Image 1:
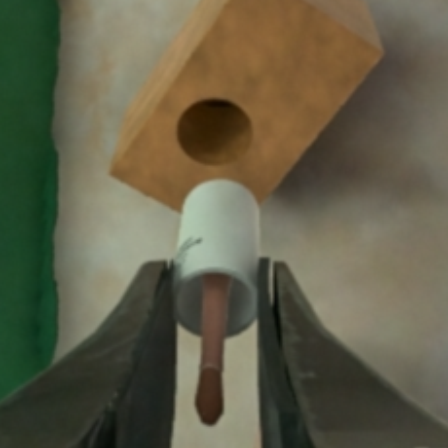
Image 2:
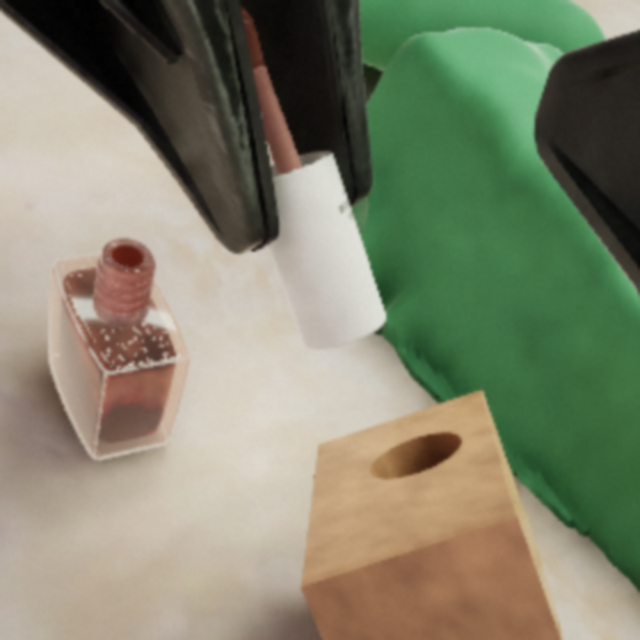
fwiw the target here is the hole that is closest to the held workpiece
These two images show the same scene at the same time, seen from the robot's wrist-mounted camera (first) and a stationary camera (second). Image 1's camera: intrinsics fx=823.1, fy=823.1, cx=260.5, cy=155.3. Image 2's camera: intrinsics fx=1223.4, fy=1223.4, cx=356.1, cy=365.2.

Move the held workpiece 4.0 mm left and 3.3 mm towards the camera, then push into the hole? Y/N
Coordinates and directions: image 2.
No. That move goes the wrong way. Swing the held workpiece's tail end 2.8 degrees away from the camera, pivoting on its leading end. Move the held workpiece 4.0 mm right and 3.3 mm towards the camera. Then guide it straight in.
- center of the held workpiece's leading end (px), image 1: (221, 211)
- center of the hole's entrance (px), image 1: (214, 132)
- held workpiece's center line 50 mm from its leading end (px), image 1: (210, 381)
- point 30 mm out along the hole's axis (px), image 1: (209, 205)
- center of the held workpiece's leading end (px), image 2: (345, 333)
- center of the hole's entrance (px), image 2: (415, 455)
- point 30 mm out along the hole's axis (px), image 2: (358, 302)
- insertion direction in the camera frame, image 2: [0.34, 0.90, 0.27]
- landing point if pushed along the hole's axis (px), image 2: (392, 457)
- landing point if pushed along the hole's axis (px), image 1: (224, 151)
